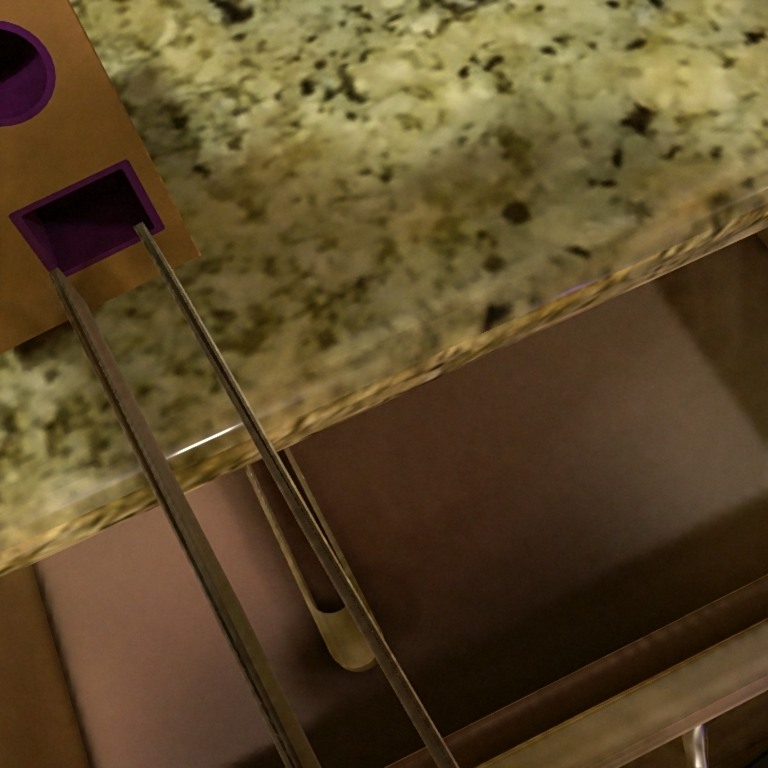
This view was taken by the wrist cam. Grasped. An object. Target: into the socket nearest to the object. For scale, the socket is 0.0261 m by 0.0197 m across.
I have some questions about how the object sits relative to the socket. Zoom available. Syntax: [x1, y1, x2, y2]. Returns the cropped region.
[0, 140, 430, 570]
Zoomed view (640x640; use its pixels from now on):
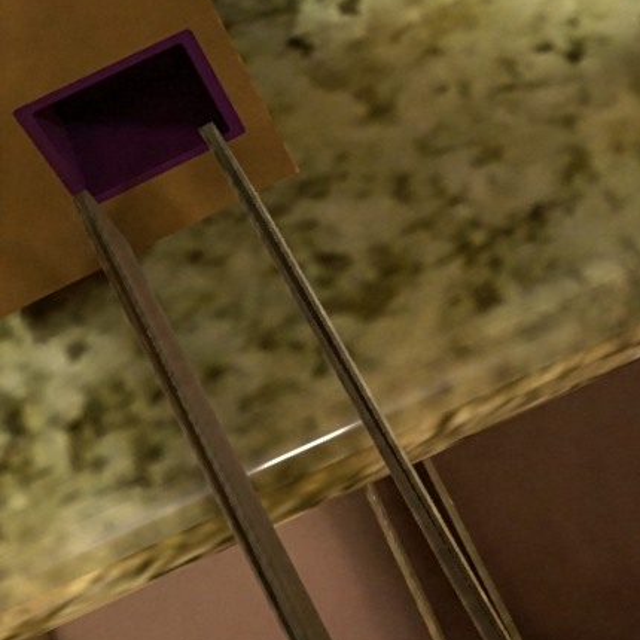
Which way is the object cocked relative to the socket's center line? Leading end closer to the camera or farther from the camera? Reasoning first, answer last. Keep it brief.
Leading end at (162, 186)
50 mm back along its center line: (283, 414)
If it were straight, that would be at (251, 397)
The difference has a component of 30.6 px farther from the camera
At about 4.74 px/mm, that's 30.6 / 4.74 = 6.5 mm
Its rear end leans asin(6.5 / 50) = 7° that way, so its leading end points closer to the camera
So: Closer
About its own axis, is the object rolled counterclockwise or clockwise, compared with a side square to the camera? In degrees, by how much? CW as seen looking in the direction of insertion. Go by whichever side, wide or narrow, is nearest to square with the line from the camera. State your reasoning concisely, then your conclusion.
Across its leading end, its midline runs from (93, 224) to (229, 149)
Square to the camera, that would run from (90, 219) to (232, 154)
So it's rolled about 5° counterclockwise
So: 5 degrees counterclockwise
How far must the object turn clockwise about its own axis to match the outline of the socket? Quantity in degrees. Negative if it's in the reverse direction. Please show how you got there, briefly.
Across its leading end, its midline runs from (93, 224) to (229, 149)
Matched to the socket, that would run from (92, 223) to (230, 150)
So it's rolled about 1° counterclockwise
So: +1
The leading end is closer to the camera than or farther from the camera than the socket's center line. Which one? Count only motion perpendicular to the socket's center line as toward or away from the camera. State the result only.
Farther
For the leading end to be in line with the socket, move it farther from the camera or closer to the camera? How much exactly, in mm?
4.3 mm closer
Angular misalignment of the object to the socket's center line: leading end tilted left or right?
Left
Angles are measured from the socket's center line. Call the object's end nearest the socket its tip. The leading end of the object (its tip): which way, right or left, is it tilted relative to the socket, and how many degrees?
Left, 4°
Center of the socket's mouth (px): (134, 122)
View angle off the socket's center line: 35 degrees
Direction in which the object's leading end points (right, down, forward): [-0.50, -0.72, 0.48]
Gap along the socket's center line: 12.7 mm
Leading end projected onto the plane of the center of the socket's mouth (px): (143, 142)
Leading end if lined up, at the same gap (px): (153, 166)
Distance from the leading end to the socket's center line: 4.3 mm
